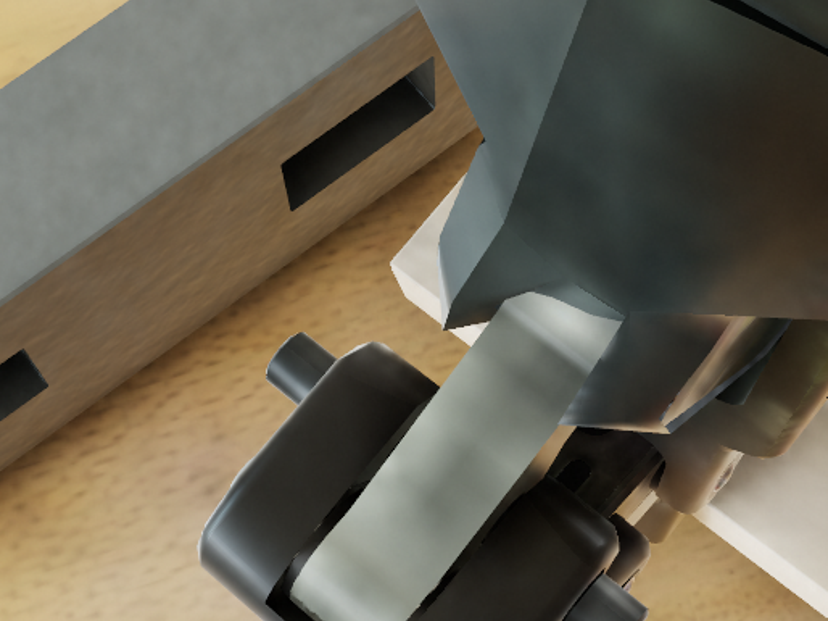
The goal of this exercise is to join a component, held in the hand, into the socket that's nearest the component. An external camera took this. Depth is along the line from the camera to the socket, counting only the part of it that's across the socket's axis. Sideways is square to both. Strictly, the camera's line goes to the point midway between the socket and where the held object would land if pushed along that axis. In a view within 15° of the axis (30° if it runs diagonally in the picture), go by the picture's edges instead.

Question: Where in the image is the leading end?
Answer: (451, 214)
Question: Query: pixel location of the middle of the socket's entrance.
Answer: (360, 135)
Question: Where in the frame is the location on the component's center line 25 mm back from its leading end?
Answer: (595, 319)
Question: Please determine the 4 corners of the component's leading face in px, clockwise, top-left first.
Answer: (501, 129), (511, 168), (404, 296), (388, 263)
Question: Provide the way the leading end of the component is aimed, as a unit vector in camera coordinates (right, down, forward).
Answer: [-0.72, -0.56, 0.41]
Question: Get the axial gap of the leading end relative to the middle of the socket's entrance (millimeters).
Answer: 17.7
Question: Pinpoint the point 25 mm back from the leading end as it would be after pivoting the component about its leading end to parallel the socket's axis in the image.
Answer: (568, 348)
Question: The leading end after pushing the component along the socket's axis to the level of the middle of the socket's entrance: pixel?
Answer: (374, 125)
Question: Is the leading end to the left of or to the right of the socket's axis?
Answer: Right
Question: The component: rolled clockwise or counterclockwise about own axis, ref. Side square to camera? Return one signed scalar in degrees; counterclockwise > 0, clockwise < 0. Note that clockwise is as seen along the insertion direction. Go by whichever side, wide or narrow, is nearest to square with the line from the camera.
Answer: -12
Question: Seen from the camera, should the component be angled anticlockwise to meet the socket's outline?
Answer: No
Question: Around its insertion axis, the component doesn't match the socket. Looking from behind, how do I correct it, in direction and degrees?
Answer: Clockwise by 7°
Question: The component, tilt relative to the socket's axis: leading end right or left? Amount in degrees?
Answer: 12 degrees left
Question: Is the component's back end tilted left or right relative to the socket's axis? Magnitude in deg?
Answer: 12 degrees right
